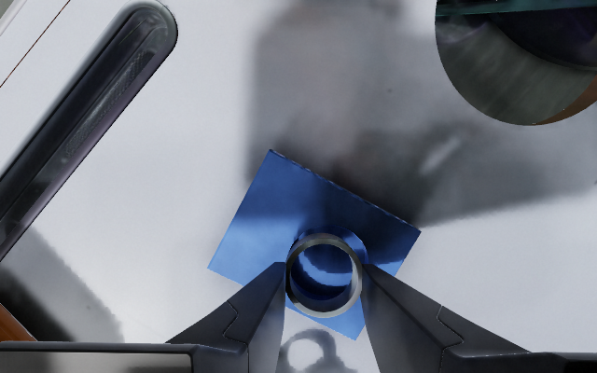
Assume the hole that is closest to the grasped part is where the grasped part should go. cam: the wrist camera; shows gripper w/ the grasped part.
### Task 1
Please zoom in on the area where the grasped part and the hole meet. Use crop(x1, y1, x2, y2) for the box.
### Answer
crop(190, 173, 390, 373)
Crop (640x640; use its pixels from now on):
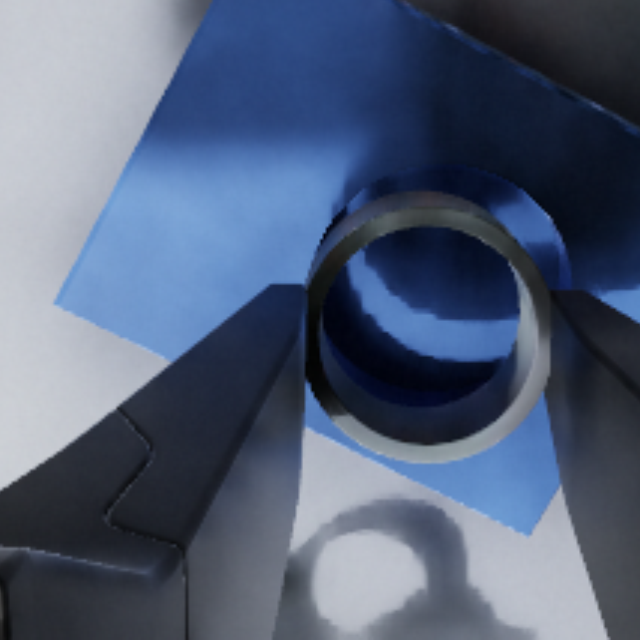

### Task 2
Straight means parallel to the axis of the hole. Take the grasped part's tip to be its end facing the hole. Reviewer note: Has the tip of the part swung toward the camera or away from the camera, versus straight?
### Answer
The tip has swung 8° away from the camera.

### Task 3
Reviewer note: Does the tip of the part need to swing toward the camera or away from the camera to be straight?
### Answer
The tip needs to swing 8° toward the camera.

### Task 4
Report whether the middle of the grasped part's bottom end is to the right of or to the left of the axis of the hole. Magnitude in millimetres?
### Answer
left, 3 mm

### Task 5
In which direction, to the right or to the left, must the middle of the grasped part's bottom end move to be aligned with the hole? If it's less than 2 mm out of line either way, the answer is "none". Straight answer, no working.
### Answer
right
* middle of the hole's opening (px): (440, 292)
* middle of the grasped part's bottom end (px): (420, 307)
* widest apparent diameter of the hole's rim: 264 px
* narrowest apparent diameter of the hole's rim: 250 px
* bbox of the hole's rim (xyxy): [308, 163, 571, 416]
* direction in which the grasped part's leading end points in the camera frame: [0.00, -0.01, 1.00]
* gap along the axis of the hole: 3 mm
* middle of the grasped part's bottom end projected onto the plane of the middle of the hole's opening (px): (417, 297)
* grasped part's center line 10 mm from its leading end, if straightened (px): (430, 346)
